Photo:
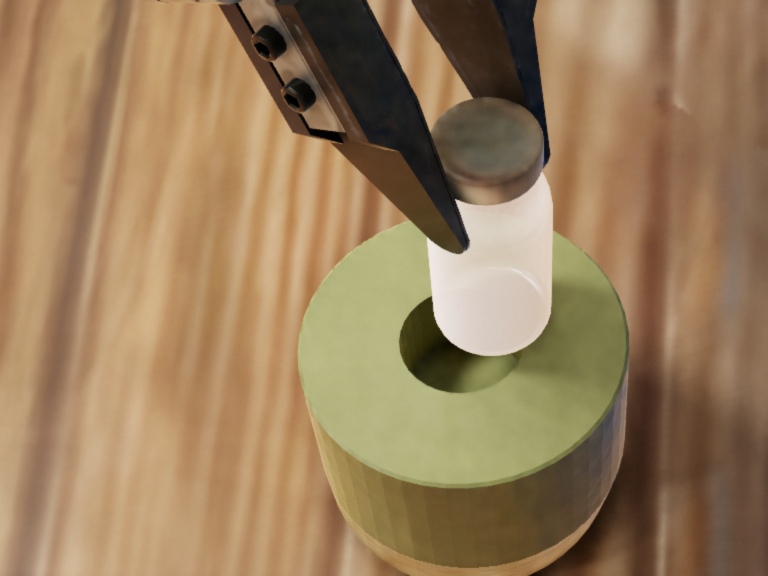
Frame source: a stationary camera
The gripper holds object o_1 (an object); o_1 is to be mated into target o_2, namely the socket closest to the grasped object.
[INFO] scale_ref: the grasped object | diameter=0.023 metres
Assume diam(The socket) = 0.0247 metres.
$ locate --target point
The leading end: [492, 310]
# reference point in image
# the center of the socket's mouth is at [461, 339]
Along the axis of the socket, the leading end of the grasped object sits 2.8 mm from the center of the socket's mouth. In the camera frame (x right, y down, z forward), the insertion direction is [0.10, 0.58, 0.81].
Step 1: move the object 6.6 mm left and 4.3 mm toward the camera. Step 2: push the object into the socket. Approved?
Yes. It's already straight, so go ahead.
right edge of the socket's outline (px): [524, 333]
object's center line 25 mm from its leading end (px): [489, 233]
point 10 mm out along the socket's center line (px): [458, 310]
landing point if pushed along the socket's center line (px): [492, 318]
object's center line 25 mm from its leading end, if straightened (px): [486, 233]
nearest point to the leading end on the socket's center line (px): [460, 331]
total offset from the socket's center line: 7.8 mm
